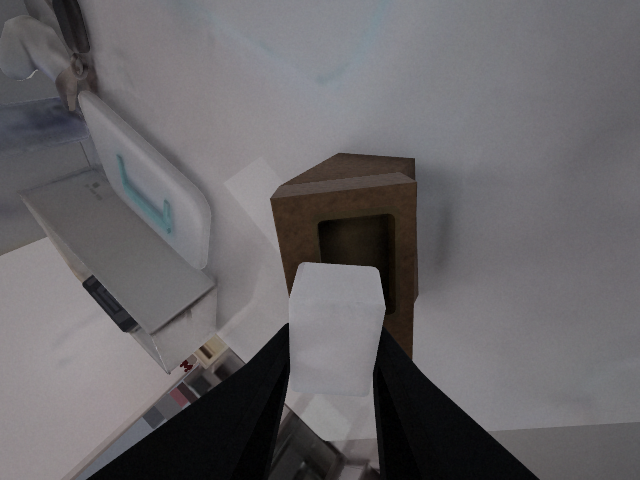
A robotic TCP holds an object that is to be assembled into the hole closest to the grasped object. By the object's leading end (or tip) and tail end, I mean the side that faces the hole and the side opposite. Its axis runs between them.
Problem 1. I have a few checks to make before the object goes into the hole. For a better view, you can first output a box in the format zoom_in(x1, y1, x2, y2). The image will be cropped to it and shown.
zoom_in(210, 140, 430, 360)
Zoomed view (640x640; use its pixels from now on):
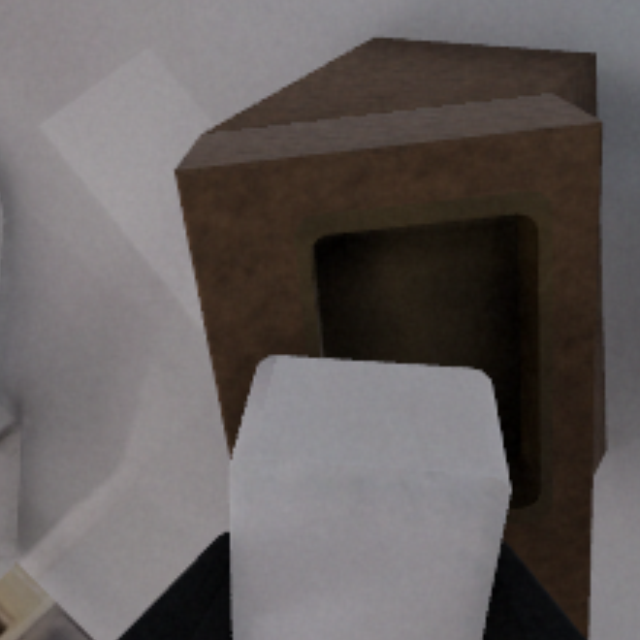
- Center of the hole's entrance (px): [429, 385]
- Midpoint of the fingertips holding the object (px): [358, 569]
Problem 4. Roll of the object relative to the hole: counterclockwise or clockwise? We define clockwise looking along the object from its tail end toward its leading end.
Clockwise
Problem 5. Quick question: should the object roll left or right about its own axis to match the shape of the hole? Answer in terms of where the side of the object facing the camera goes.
Left
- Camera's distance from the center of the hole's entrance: 13.0 cm
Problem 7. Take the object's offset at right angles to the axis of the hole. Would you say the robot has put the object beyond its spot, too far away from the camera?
Yes
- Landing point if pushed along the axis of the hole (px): [357, 446]
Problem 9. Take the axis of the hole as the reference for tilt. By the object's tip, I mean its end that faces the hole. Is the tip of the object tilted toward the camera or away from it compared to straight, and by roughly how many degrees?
Toward the camera, 6°
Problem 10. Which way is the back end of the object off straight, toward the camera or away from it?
Away from the camera, by 6°.
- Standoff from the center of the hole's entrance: 14.3 mm
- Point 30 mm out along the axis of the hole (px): [457, 501]
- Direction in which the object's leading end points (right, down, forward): [0.09, -0.49, 0.87]
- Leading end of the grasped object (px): [360, 499]
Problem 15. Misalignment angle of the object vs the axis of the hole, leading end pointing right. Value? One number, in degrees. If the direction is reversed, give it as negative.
6
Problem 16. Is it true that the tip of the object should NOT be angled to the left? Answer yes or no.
no
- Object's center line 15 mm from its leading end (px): [356, 578]
